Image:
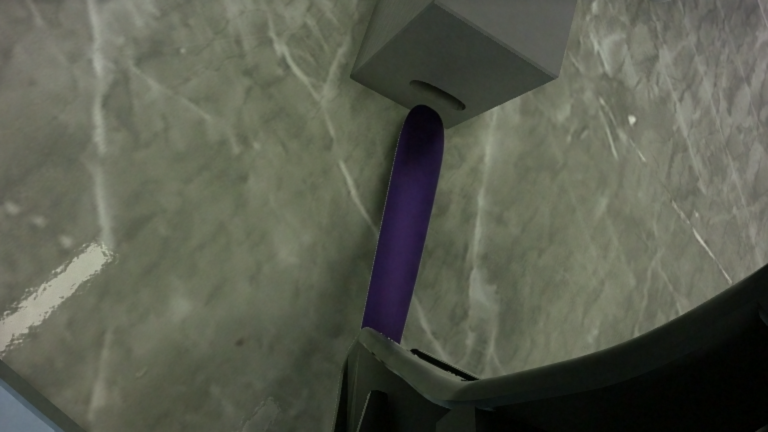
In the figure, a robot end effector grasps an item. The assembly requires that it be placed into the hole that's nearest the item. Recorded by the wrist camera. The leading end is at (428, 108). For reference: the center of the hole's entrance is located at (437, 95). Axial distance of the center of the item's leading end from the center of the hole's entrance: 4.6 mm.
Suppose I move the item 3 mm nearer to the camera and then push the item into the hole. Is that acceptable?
No. Swing the item's rear end 4 degrees to the left and 12 degrees further from the camera, pivoting on its leading end. Then make that move, and slide it straight in.
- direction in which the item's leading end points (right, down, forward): [0.21, -0.87, 0.45]
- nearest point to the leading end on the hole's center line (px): (434, 107)
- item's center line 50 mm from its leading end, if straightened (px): (388, 241)
